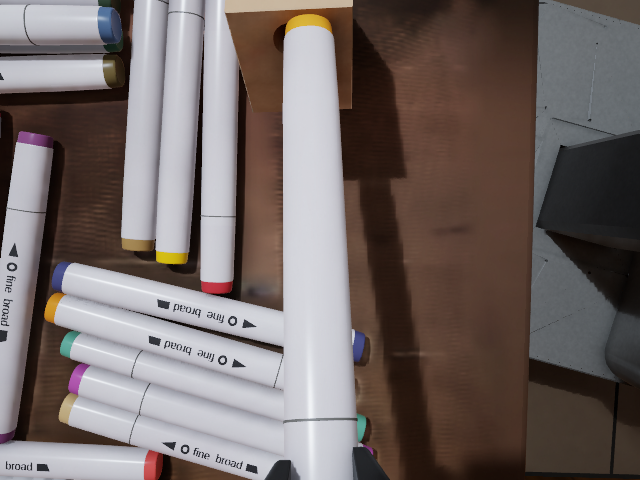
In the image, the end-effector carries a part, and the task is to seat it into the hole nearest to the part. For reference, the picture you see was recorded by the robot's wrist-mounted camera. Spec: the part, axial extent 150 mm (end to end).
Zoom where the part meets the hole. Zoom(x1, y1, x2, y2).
zoom(210, 0, 470, 260)
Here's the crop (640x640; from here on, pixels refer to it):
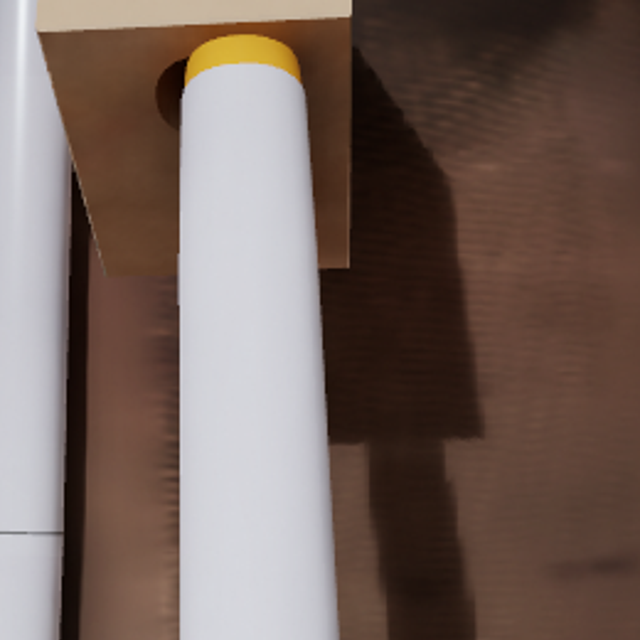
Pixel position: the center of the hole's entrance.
(220, 98)
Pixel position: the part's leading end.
(242, 70)
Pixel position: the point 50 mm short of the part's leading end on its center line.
(252, 416)
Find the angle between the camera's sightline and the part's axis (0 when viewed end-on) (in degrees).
44.4 degrees
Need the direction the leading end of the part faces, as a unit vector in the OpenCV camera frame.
[-0.03, -0.92, 0.39]
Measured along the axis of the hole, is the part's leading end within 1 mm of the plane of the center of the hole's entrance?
yes
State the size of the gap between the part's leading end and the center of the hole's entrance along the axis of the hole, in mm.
0.7 mm
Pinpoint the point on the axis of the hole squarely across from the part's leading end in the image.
(220, 102)
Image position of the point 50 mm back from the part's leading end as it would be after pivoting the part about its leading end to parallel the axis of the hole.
(242, 415)
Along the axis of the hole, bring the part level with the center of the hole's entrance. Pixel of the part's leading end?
(242, 66)
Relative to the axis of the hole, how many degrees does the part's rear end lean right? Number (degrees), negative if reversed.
1.2
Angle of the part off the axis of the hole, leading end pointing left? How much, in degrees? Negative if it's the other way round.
1.2
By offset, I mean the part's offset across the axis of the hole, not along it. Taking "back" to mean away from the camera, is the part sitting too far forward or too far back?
too far forward
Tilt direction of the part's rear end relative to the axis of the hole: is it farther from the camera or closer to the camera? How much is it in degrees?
farther, 0.2 degrees
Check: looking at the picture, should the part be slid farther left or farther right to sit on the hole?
Farther left
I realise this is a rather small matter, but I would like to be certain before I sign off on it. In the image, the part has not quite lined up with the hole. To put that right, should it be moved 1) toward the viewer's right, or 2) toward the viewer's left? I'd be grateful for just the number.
2
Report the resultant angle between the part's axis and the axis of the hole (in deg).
1.2 degrees
